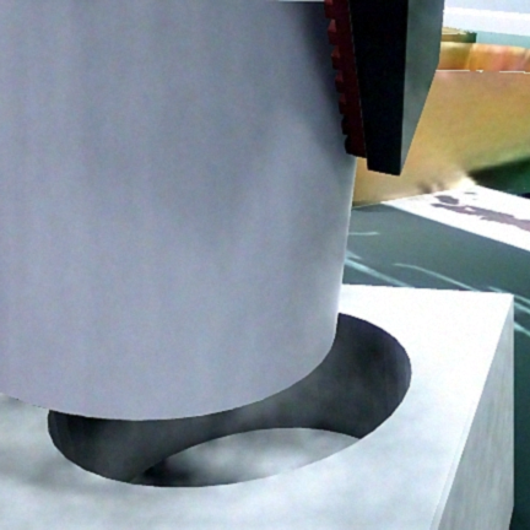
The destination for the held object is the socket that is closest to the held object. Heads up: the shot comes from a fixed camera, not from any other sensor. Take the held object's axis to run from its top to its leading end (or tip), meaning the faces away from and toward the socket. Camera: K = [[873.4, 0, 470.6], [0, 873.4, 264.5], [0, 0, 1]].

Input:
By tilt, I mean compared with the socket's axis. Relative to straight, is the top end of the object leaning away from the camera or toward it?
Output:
It leans 5 degrees toward the camera.
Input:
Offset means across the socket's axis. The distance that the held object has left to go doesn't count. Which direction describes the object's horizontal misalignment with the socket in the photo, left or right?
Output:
Left
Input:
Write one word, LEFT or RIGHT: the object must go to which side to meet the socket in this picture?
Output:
RIGHT
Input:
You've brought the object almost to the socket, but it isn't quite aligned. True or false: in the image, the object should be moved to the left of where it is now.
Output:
False
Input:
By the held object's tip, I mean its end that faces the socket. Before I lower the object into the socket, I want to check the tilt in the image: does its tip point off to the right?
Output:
No
